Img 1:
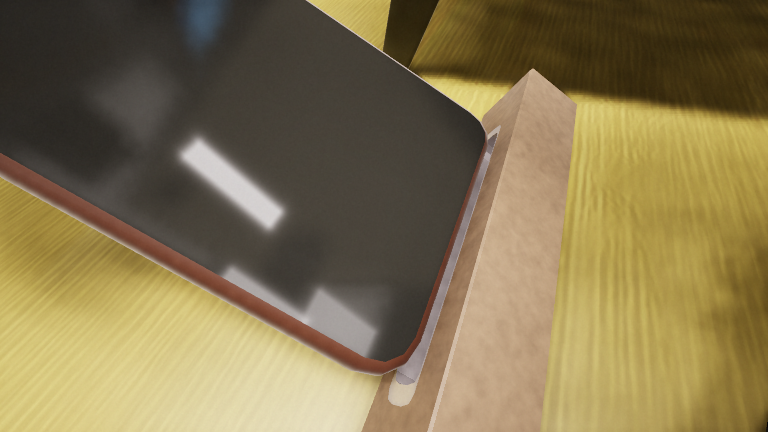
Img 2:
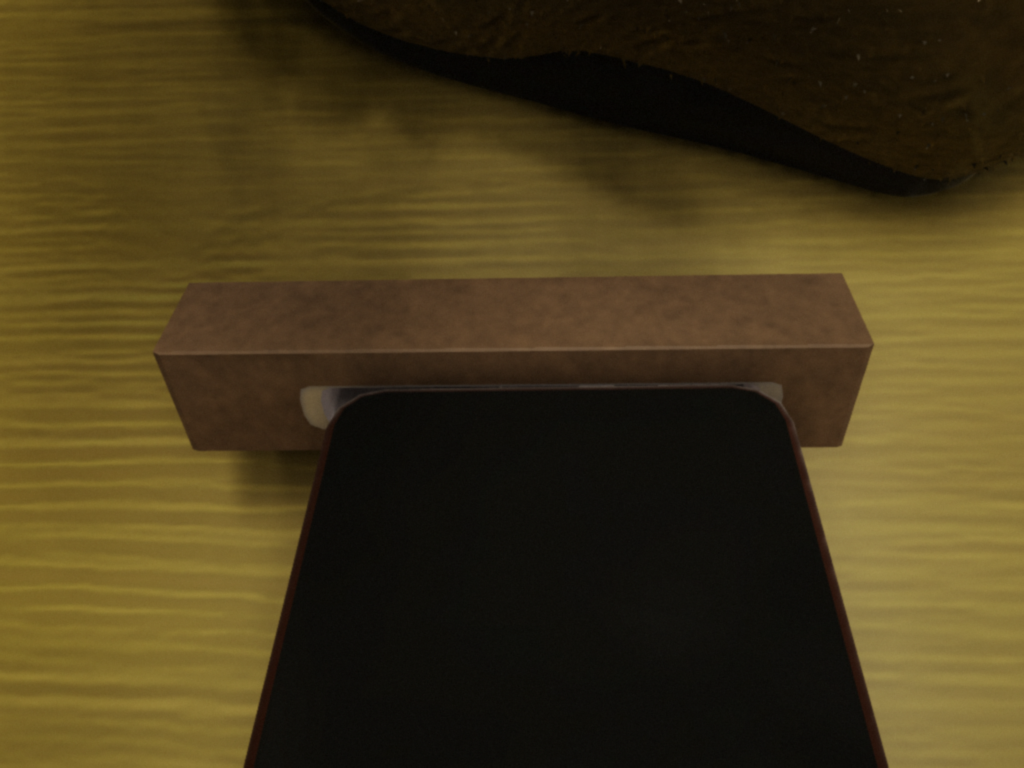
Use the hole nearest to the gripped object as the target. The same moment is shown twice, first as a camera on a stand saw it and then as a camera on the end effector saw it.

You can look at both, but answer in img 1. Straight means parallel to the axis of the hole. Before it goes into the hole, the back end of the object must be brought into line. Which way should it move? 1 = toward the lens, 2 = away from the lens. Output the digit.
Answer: 1

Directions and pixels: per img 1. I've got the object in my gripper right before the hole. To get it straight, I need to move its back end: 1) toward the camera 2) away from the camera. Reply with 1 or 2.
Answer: 1

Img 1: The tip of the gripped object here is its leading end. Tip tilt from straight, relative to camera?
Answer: 3° toward the camera.

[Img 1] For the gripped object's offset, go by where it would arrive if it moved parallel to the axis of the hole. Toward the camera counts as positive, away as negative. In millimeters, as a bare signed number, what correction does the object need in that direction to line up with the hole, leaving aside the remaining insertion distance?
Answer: -5

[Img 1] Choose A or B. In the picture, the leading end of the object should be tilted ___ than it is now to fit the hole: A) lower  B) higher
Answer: A
